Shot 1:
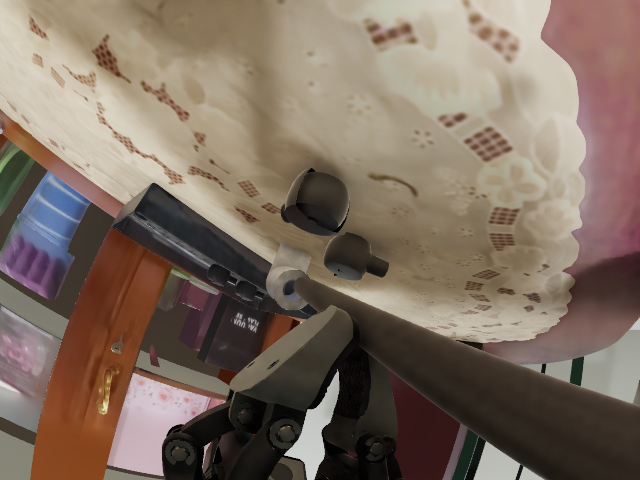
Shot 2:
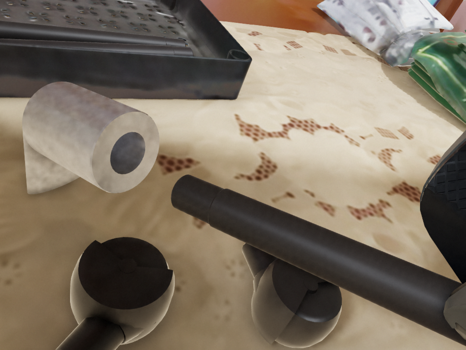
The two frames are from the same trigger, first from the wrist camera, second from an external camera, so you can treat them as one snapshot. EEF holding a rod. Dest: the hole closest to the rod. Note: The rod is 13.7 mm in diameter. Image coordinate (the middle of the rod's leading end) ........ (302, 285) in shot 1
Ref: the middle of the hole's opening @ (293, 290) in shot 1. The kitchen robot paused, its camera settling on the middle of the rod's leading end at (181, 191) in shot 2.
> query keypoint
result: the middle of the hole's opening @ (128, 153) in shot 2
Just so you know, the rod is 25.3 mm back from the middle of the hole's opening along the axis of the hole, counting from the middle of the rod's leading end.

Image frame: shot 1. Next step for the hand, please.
Swing the rod's tail end 3 degrees right, pivoting on its leading end. Shift the rod 1.1 mm left and 6.2 mm down in the image. Then guide it straight in.
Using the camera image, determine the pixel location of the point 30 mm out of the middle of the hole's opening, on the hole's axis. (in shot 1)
(302, 295)
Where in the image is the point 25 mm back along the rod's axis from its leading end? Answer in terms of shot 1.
(310, 290)
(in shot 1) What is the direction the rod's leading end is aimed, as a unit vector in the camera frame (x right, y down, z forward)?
[-0.24, 0.03, 0.97]
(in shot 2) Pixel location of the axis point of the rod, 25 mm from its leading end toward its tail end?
(241, 217)
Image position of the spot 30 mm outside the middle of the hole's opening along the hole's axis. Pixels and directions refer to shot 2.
(189, 183)
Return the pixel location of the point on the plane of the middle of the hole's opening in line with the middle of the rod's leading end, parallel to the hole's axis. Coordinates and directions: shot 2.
(132, 166)
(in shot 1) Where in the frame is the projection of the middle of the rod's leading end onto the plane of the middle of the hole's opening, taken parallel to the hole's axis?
(294, 282)
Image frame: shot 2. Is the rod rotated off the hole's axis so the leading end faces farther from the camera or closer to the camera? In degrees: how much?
1 degree closer
